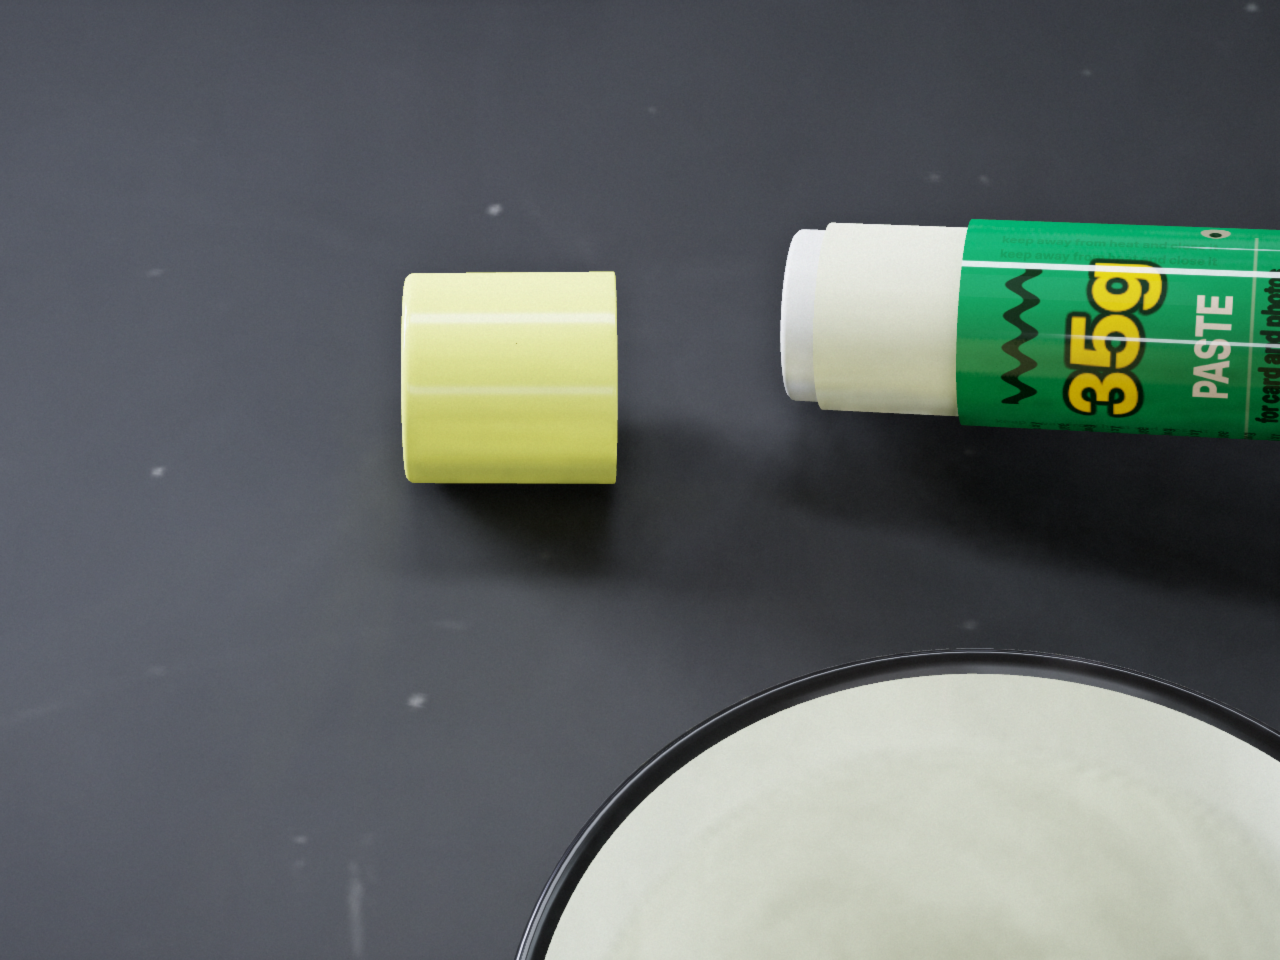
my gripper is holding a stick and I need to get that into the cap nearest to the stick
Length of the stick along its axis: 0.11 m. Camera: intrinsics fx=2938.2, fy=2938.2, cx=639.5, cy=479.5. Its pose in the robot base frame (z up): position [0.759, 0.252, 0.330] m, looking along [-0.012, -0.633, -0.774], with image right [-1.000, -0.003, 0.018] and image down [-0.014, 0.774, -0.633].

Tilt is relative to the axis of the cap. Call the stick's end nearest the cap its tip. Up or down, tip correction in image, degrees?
Down 3°
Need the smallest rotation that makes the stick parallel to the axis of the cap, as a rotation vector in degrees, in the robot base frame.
[0, -8, 11]
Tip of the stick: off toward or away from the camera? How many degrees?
Away, 14°
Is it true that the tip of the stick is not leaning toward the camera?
Yes
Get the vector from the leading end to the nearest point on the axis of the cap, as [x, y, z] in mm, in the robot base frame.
[-0.3, 11.1, -1.0]
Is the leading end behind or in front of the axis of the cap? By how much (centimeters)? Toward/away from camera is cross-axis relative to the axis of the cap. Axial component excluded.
Can't tell exactly from this view: somewhere between 0.3 cm behind and 2.7 cm behind. I'd look again from closer, or from another side.
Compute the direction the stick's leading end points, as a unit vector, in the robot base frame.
[0.98, -0.17, -0.14]
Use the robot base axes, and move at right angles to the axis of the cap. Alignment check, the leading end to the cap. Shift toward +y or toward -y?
+y
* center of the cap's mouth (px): (614, 377)
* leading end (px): (793, 314)
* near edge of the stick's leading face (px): (779, 313)
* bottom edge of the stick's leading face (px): (789, 400)
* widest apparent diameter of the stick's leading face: 171 px
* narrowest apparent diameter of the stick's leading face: 27 px
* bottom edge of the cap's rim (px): (615, 475)
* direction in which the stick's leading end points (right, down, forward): [-0.98, -0.05, 0.20]
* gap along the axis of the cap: 2.6 cm
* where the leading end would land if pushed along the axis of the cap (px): (613, 315)
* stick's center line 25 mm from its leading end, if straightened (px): (965, 314)
